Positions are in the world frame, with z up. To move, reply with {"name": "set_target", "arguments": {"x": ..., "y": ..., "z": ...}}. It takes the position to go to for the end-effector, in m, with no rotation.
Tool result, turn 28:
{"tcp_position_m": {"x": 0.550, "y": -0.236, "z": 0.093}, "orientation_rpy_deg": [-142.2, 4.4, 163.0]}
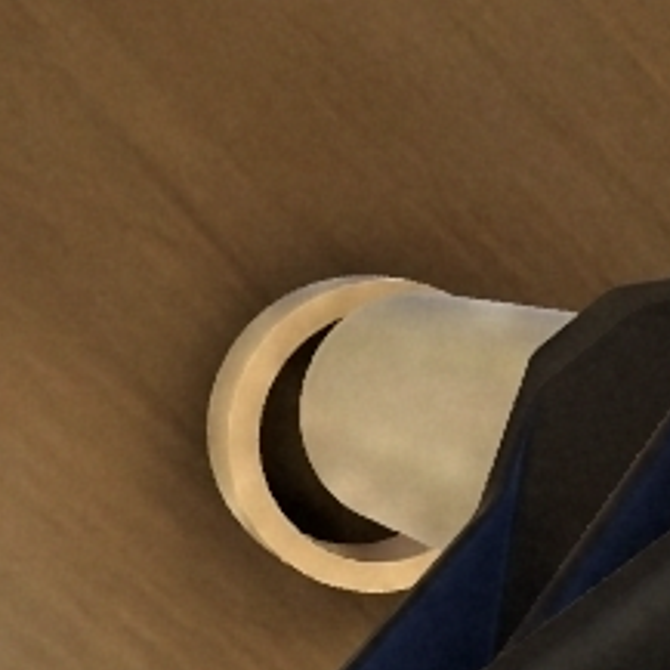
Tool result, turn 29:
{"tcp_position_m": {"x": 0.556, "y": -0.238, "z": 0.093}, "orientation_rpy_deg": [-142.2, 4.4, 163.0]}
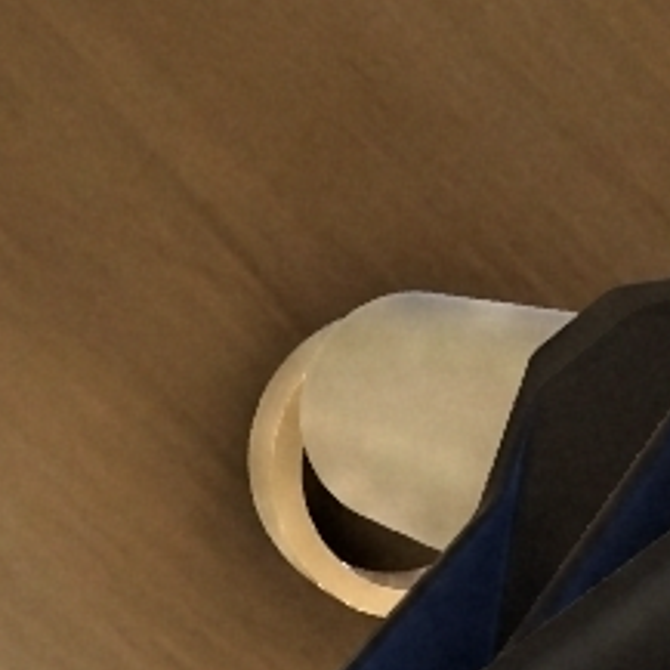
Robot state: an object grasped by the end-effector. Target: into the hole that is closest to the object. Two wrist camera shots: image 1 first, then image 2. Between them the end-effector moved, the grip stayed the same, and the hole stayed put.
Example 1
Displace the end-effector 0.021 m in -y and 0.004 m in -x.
{"name": "set_target", "arguments": {"x": 0.552, "y": -0.259, "z": 0.093}}
